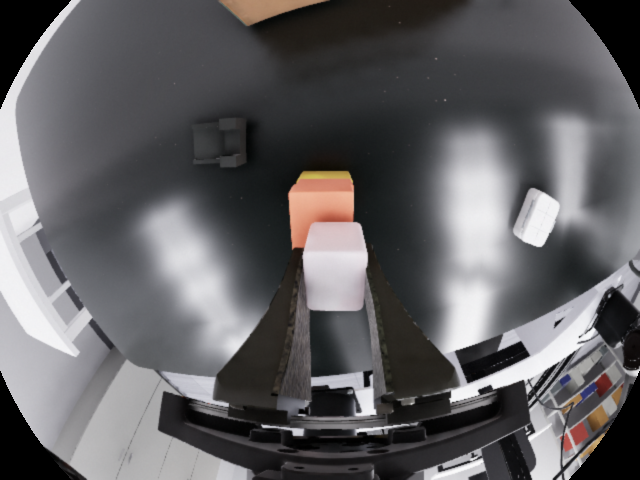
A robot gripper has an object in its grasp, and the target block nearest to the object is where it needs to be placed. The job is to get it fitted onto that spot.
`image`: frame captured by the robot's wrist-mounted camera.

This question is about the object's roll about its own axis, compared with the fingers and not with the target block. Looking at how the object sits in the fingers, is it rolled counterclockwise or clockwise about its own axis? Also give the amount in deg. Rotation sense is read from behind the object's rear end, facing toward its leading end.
5° clockwise

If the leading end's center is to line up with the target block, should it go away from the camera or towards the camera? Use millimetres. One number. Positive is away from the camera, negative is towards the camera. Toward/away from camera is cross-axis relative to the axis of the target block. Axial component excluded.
-13.6

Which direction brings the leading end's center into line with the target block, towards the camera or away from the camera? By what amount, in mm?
13.6 mm towards

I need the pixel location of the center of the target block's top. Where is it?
(321,223)

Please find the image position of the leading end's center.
(335,249)

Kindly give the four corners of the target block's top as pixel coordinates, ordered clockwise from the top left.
(287,191), (354,190), (352,253), (292,252)

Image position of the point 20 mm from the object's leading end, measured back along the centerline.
(335,270)

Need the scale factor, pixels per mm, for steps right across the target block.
1.9

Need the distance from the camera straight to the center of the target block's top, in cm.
12.4 cm

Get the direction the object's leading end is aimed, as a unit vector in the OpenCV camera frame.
[0.07, -0.45, 0.89]

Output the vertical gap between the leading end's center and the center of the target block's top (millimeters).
2.7

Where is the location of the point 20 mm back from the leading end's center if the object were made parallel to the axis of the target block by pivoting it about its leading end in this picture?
(336,269)

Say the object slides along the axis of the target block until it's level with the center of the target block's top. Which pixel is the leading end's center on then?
(335,246)

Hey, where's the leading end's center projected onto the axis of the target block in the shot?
(321,225)
